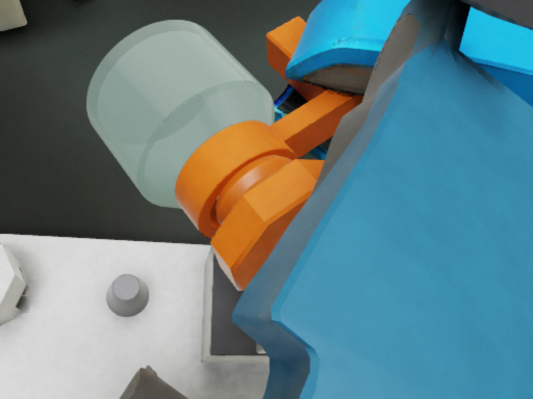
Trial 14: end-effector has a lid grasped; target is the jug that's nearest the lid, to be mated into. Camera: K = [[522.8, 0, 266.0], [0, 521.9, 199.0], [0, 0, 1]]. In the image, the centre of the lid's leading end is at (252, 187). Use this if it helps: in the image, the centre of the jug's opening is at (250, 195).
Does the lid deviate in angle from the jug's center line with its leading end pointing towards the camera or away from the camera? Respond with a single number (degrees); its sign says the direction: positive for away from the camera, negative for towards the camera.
0.0

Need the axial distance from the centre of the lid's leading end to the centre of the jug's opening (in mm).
1 mm

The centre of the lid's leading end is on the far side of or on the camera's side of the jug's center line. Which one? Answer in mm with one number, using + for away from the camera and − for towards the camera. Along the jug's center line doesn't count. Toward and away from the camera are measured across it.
-5

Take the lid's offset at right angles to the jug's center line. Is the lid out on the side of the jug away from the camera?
No

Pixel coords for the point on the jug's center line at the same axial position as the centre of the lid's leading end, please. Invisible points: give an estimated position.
(251, 197)

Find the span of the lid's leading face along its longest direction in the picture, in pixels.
91 px

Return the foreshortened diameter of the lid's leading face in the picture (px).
42 px

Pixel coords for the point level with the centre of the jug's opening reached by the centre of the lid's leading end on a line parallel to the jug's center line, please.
(251, 186)

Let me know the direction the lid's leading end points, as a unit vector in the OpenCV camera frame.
[-0.59, -0.69, 0.43]

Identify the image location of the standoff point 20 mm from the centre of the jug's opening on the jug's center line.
(288, 239)

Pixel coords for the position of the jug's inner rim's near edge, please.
(234, 177)
